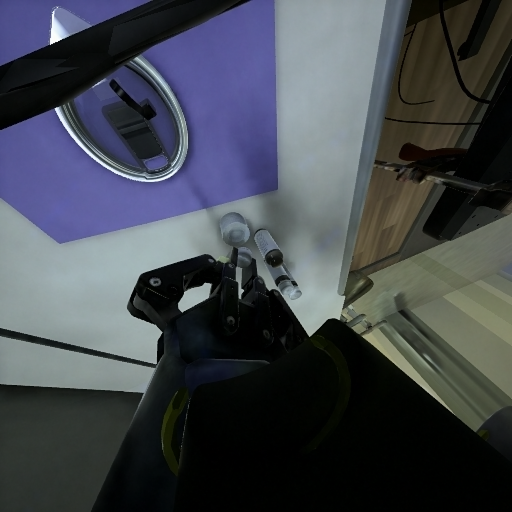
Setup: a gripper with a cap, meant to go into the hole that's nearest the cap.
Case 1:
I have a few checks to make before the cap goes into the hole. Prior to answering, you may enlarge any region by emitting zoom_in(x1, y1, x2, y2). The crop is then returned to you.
zoom_in(190, 210, 290, 310)
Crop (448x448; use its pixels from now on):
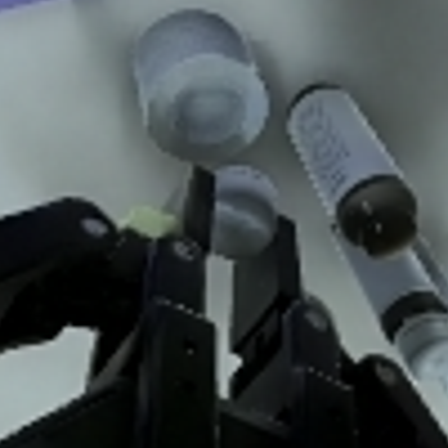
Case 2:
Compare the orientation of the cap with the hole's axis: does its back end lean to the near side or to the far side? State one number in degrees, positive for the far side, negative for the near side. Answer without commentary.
-12.0
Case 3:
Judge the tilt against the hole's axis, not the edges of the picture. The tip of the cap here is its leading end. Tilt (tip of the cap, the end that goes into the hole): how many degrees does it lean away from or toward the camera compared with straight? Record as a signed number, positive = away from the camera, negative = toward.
12.0°
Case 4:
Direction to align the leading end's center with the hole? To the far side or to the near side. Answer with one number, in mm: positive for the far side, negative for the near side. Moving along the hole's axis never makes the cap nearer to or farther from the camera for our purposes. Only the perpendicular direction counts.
-10
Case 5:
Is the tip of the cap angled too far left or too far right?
Too far right
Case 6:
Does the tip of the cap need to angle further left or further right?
Further left
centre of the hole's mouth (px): [208, 112]
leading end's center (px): [238, 200]
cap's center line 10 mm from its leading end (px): [236, 220]
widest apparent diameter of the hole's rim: 77 px
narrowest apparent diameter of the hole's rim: 65 px
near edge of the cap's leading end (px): [227, 166]
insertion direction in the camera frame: [-0.28, -0.63, 0.72]
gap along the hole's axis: 28 mm
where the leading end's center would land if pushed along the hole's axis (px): [216, 140]
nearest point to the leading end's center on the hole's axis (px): [230, 171]
